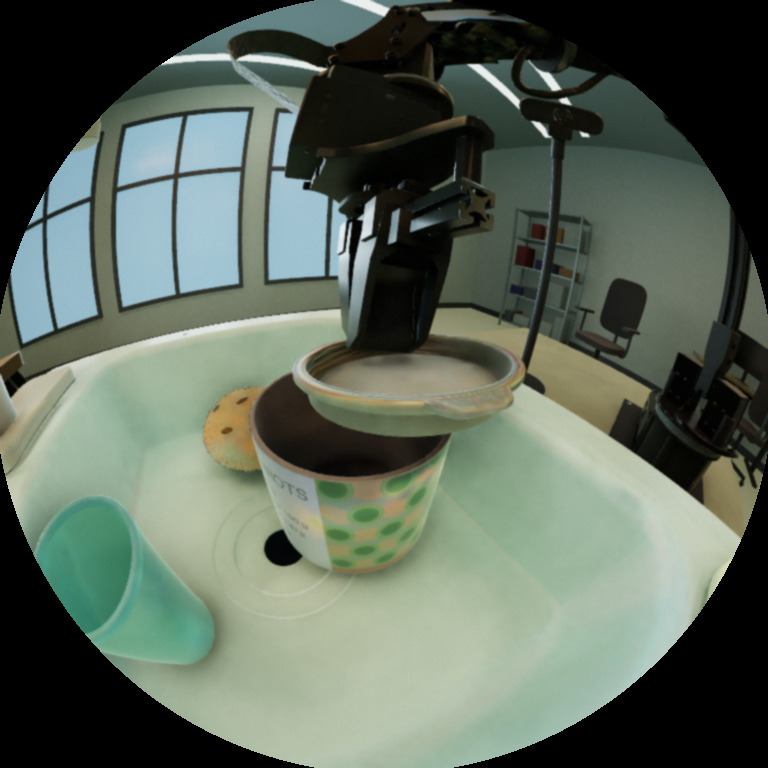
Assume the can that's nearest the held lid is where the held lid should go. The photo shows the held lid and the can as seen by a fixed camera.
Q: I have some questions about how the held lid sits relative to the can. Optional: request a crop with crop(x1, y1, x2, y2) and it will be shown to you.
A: crop(260, 190, 690, 620)
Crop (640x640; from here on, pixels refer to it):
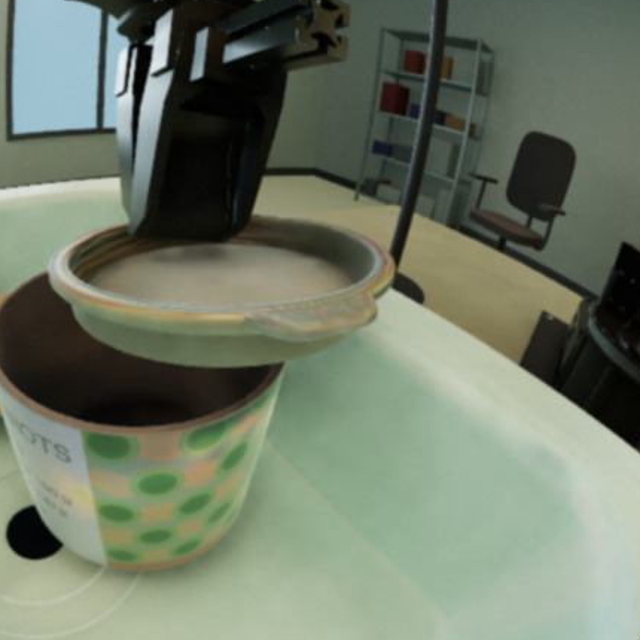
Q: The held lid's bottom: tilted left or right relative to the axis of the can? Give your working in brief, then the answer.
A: Bottom at (221, 288)
10 mm back along its center line: (221, 239)
If it were straight, that would be at (227, 241)
The difference has a component of 5.8 px left
At about 5.26 px/mm, that's 5.8 / 5.26 = 1.1 mm
Its rear end leans asin(1.1 / 10) = 6° that way, so its bottom points right
=> right
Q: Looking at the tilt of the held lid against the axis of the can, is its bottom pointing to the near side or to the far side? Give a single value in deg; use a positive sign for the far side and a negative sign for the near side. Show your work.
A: Bottom at (221, 288)
10 mm back along its center line: (221, 239)
If it were straight, that would be at (227, 241)
The difference has a component of 2.4 px to the far side
At about 1.98 px/mm, that's 2.4 / 1.98 = 1.2 mm
Its rear end leans asin(1.2 / 10) = 7° that way, so its bottom points to the near side
=> -7
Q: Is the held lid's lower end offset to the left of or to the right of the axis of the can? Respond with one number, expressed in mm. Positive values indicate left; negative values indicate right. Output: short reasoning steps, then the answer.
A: Bottom at (221, 288), can at (136, 316)
Gap along the axis ≈ 7.7 mm
Pushed straight in, it lands at (217, 320)
Its miss has a component of 81.2 px right
Scale that way ≈ 4.85 px/mm
Offset = 81.2 / 4.85 = 16.7 mm
=> -16.7
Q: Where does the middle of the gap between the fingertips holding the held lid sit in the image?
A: (171, 234)
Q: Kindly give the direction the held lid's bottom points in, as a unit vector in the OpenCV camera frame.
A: [0.04, 0.93, 0.36]
